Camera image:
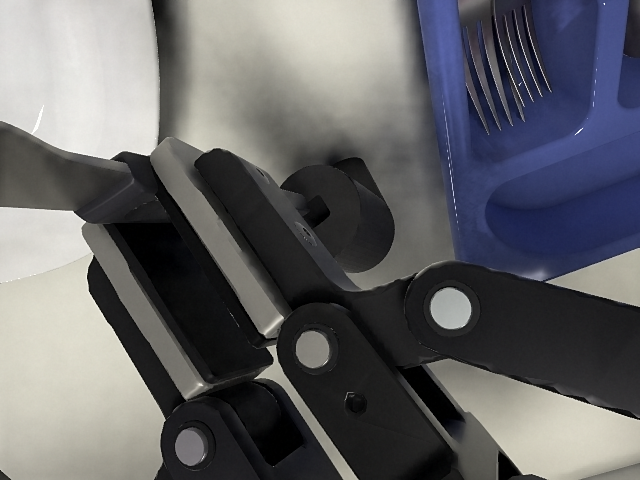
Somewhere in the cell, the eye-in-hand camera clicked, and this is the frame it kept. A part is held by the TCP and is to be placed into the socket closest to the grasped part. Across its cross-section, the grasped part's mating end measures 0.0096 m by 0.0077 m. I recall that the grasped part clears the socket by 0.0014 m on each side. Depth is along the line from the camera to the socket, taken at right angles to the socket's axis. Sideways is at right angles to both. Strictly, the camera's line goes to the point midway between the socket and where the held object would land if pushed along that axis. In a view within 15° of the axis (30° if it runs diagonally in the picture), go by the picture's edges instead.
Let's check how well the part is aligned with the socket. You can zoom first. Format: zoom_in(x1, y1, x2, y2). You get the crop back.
zoom_in(250, 150, 350, 250)
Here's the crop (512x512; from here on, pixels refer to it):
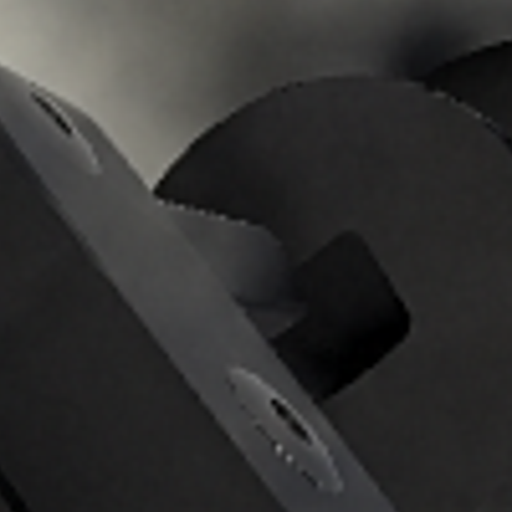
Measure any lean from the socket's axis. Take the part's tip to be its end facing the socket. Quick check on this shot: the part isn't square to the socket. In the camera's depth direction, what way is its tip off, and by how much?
Away from the camera, 15°
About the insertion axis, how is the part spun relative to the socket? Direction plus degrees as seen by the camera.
CW 6°
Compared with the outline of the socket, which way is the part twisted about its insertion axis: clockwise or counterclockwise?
It's twisted clockwise.
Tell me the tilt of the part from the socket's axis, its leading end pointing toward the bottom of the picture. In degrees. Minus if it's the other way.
-4
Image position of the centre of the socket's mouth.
(324, 324)
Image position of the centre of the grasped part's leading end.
(243, 297)
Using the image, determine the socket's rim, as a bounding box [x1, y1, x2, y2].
[230, 223, 420, 426]
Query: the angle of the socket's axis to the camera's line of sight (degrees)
27
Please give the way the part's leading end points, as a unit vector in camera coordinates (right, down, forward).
[0.22, -0.03, 0.98]
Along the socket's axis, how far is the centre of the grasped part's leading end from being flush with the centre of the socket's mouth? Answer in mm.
10 mm
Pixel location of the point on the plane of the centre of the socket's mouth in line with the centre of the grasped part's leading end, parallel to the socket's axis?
(304, 323)
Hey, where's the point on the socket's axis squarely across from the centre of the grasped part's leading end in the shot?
(264, 298)
